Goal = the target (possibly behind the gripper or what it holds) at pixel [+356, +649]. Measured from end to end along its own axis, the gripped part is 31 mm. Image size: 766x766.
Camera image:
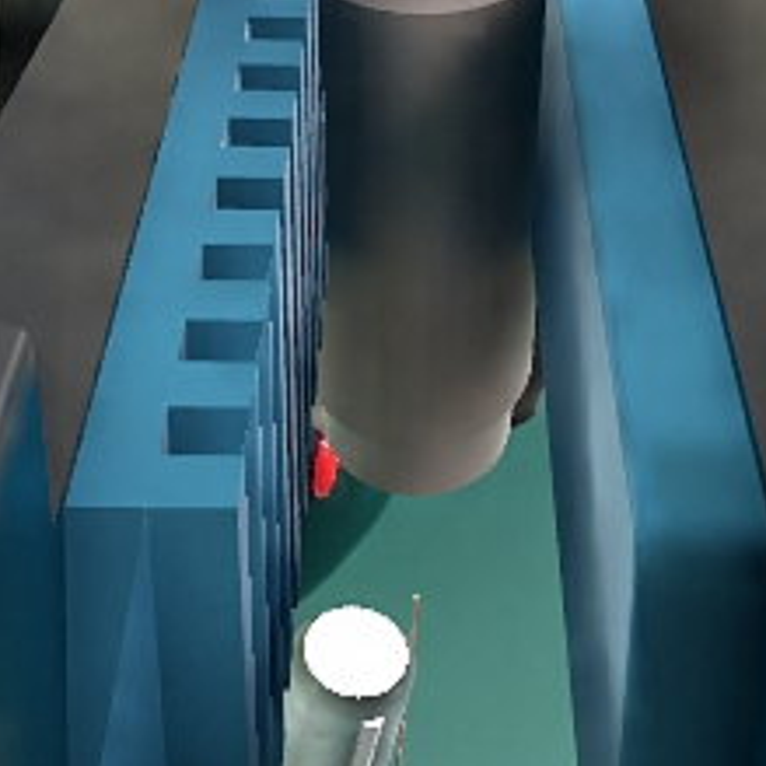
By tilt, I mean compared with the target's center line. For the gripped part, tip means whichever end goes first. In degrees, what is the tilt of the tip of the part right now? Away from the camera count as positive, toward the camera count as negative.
+2°
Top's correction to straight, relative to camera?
2° away from the camera.
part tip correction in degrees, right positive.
-9
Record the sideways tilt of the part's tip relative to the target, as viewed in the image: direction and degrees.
Right, 9°
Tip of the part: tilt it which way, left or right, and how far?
9° to the left
